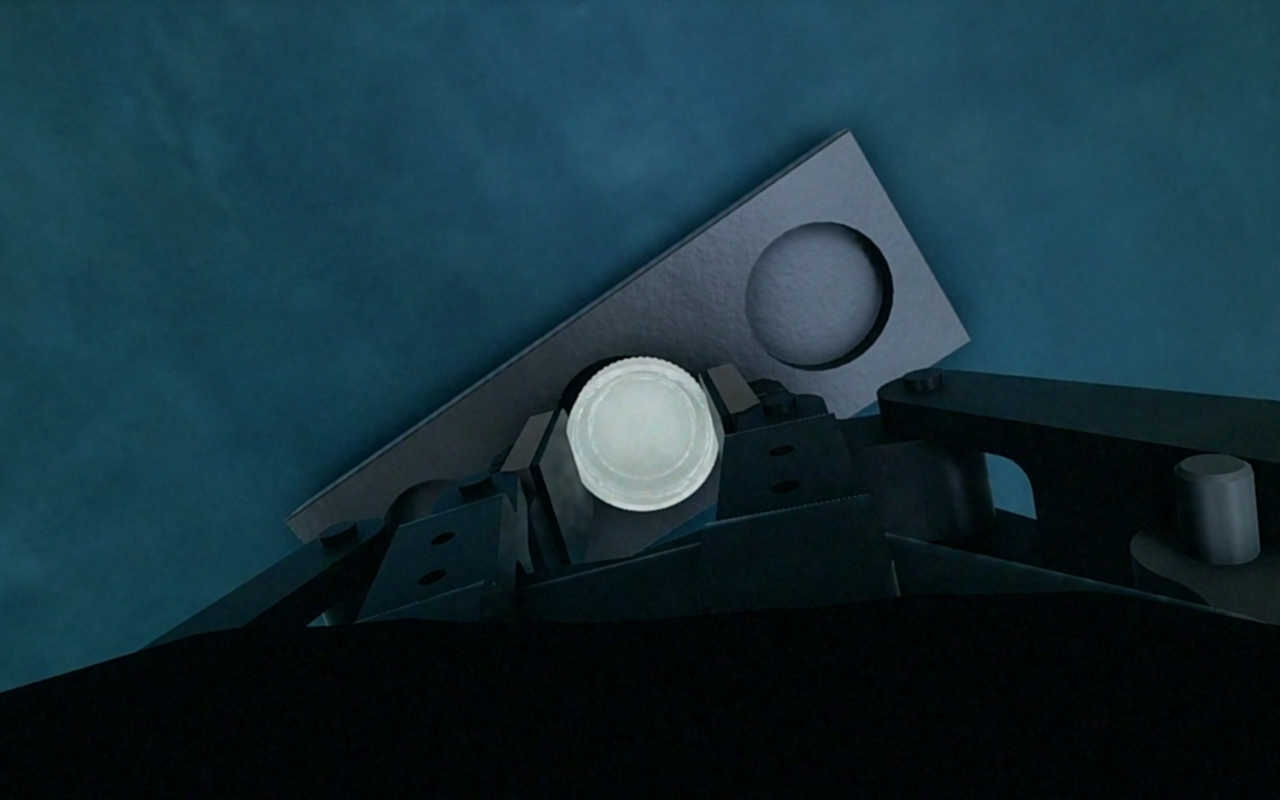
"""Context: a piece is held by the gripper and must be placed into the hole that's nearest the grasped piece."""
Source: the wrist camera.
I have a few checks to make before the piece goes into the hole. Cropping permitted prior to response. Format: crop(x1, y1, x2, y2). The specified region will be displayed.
crop(500, 260, 790, 550)
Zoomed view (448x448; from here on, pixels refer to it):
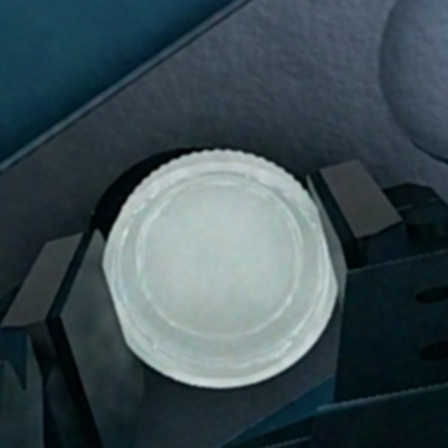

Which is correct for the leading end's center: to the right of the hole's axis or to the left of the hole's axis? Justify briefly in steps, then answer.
Leading end at (219, 253), hole at (195, 256)
Gap along the axis ≈ 0.7 mm
Pushed straight in, it lands at (219, 252)
Its miss has a component of 24.4 px to the right
Scale that way ≈ 7.37 px/mm
Offset = 24.4 / 7.37 = 3.3 mm
Answer: Right

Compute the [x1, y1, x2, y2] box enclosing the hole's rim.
[85, 148, 305, 359]

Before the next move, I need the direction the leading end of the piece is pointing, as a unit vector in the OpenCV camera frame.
[-0.01, -0.24, 0.97]

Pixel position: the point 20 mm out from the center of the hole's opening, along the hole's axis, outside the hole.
(193, 303)

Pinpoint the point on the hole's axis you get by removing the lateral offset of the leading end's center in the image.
(195, 257)

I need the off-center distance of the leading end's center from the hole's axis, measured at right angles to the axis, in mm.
3.4 mm
